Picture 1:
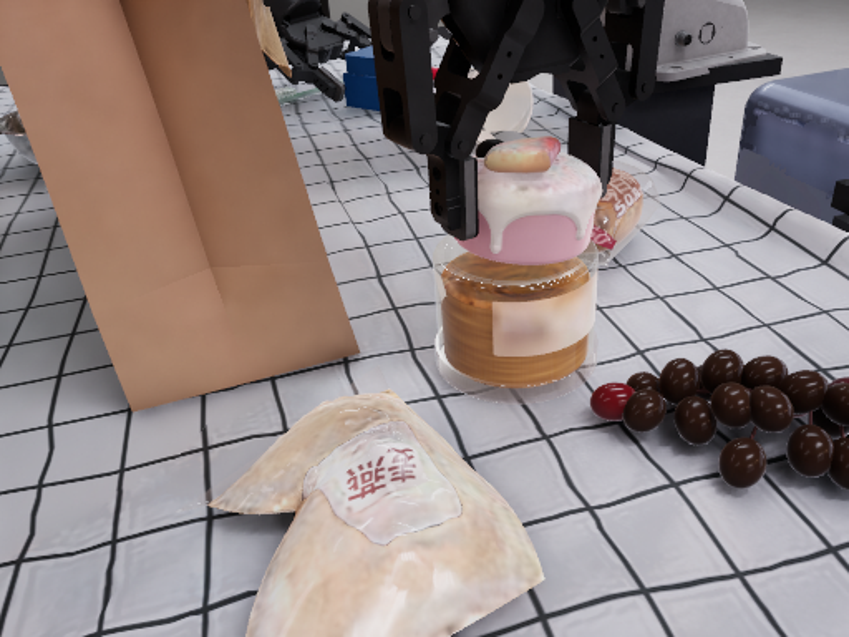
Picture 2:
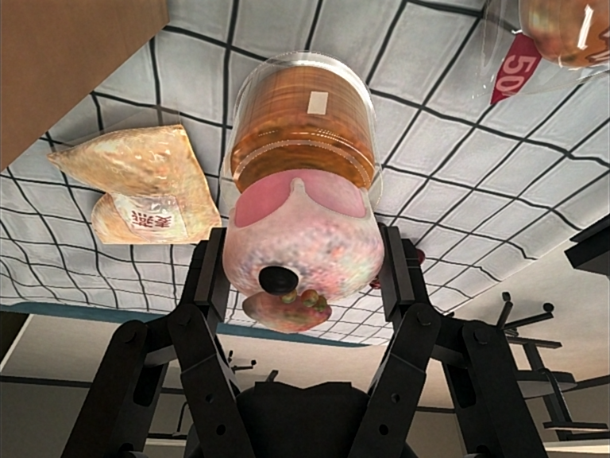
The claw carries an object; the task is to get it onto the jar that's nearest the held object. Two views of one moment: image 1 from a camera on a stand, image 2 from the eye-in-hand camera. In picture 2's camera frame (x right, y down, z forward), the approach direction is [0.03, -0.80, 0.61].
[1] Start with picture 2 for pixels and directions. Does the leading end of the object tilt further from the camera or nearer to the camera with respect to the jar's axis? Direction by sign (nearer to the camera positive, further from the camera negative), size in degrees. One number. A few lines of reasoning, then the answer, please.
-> If it were straight, the object would be seen about 50° from end-on
It's seen about 51° from end-on
Its back end leans 51 - 50 = 1° further from the camera, so its leading end points nearer to the camera
=> 1

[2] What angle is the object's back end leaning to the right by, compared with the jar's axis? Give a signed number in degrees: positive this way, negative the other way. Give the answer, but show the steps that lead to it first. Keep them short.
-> Leading end at (302, 213)
50 mm back along its center line: (311, 309)
If it were straight, that would be at (298, 309)
The difference has a component of 12.7 px to the right
At about 2.5 px/mm, that's 12.7 / 2.5 = 5.1 mm
Its back end leans asin(5.1 / 50) = 6° that way, so its leading end points to the left
=> 6

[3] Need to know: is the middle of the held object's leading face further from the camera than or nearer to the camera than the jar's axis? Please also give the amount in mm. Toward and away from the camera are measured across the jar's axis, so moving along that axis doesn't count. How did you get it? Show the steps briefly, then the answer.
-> Picture 2: leading end at (302, 213), jar at (301, 197)
Picture 1: leading end at (520, 239), jar at (514, 248)
Let g be the gap along the axis, d the offset away from picture 2's camera, and s the offset to the right in picture 2
s ≈ 1.1 mm
In picture 2 it looks 7.7 mm out along the axis: 0.73 g + 0.68 d = 7.7
In picture 1 it looks 4.5 mm out along the axis: 0.9 g - 0.36 d + 0.25 s = 4.5
Solving: g = 6.5 mm, d = 4.4 mm
=> further, 4.4 mm
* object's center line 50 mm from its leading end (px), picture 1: (530, 137)
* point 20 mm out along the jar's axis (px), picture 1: (513, 211)
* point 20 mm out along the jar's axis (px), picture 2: (299, 229)
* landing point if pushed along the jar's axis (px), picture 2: (303, 203)
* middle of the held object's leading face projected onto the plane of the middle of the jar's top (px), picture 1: (521, 251)

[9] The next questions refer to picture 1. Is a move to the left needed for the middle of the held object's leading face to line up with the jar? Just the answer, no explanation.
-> yes

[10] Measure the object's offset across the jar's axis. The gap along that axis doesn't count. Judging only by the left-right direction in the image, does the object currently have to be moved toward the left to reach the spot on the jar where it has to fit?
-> Yes
